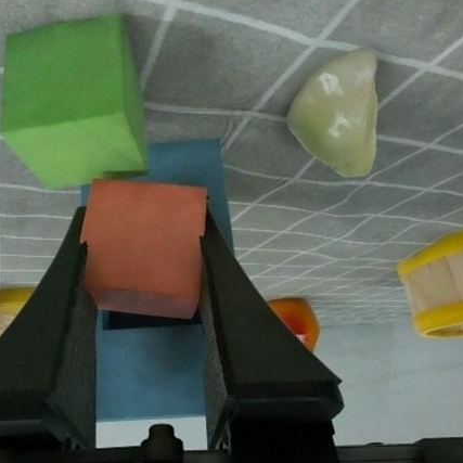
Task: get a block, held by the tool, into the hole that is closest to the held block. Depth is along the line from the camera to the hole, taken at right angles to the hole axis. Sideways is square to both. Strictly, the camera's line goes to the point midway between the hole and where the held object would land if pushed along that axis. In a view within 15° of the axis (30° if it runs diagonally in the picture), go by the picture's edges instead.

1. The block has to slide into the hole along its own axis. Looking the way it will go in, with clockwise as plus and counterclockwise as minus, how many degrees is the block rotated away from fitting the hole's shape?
+9°
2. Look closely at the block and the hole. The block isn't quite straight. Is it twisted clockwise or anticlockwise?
clockwise
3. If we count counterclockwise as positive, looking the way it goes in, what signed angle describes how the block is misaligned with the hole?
-9°
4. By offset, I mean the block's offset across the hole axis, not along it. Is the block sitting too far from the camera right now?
Yes
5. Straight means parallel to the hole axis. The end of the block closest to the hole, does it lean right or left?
It leans left.
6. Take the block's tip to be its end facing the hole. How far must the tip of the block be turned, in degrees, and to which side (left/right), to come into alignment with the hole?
6 degrees, right
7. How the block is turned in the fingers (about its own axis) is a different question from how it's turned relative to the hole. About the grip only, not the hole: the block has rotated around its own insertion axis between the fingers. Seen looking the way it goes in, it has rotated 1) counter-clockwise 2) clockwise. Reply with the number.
2
